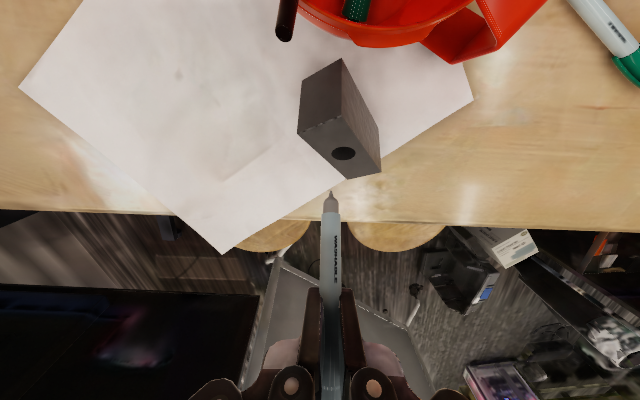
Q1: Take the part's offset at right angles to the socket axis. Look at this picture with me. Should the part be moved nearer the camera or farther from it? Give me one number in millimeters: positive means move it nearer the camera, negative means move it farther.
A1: -6.7 mm
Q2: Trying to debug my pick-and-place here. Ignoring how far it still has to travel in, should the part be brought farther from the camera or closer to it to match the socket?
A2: Farther
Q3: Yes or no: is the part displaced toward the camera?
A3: Yes
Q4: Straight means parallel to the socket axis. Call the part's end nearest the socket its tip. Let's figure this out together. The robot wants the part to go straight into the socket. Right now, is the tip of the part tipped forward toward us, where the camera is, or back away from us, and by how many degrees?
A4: Back away from us, 3.1 degrees.
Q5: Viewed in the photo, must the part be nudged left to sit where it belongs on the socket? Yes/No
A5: No
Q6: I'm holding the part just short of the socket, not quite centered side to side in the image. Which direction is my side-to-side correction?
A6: Rightward.
